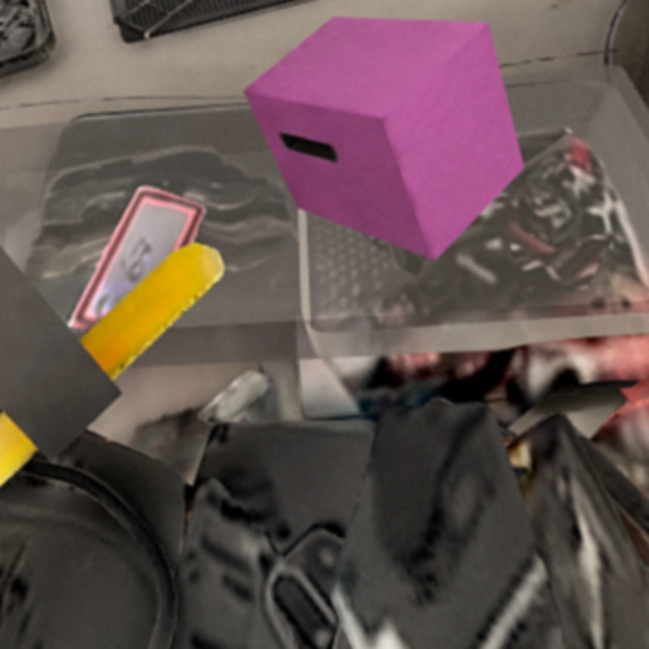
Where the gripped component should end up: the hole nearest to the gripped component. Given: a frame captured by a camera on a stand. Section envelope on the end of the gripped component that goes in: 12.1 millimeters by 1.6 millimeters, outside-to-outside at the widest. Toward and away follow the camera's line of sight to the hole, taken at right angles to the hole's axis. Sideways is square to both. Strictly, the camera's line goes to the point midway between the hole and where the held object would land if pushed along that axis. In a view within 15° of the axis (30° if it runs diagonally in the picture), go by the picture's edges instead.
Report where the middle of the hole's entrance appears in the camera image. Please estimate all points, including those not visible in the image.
(307, 146)

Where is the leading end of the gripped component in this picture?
(214, 248)

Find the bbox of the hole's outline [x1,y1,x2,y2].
[281, 133, 335, 160]

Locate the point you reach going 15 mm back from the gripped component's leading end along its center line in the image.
(159, 299)

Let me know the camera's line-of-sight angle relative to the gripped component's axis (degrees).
75

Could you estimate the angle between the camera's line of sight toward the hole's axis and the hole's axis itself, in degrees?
62

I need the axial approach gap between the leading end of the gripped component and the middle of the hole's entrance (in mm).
28.6

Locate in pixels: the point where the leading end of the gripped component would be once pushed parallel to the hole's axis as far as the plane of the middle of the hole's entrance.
(311, 160)

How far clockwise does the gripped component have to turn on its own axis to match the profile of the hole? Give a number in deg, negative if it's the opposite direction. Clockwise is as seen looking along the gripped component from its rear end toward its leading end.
-15

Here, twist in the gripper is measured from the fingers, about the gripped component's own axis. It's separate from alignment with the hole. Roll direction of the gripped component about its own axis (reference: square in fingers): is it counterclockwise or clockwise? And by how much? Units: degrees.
27° clockwise

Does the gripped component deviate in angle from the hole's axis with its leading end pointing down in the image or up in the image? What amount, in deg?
1° up

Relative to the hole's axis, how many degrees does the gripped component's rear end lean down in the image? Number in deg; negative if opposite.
1

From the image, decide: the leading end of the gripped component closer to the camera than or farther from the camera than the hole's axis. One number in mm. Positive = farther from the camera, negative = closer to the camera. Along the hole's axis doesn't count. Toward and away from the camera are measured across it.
3.0

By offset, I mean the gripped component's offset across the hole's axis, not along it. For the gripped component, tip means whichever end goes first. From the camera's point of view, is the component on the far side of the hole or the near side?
The far side
